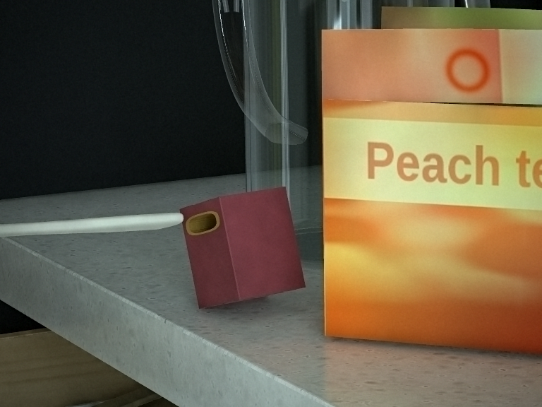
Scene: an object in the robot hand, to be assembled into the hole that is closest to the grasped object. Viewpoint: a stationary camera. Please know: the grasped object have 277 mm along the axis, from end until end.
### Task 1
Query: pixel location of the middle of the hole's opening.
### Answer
(202, 223)
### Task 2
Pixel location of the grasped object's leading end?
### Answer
(170, 220)
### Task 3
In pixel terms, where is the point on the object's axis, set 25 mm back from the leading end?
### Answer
(131, 223)
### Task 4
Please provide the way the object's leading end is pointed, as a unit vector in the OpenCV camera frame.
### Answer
[0.66, -0.04, 0.75]
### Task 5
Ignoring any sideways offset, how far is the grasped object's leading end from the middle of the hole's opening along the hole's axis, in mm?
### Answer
18.1 mm
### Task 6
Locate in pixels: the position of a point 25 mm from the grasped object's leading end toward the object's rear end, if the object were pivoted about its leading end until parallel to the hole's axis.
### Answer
(123, 228)
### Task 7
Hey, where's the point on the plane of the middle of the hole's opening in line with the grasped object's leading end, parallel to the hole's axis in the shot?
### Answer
(202, 215)
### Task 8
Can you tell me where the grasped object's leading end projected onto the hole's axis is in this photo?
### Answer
(169, 228)
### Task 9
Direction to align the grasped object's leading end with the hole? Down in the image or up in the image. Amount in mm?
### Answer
3.5 mm down
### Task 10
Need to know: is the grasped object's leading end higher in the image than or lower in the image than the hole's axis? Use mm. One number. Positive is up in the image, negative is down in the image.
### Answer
3.5
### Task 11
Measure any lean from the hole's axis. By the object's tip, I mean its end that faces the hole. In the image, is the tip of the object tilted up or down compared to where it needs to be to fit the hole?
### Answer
down
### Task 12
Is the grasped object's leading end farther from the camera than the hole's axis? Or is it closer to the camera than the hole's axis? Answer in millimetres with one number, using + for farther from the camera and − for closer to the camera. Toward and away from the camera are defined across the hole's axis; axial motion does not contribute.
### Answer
-1.1
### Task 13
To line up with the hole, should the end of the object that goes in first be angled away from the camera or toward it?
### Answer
toward
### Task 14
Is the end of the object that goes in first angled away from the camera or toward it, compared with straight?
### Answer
away
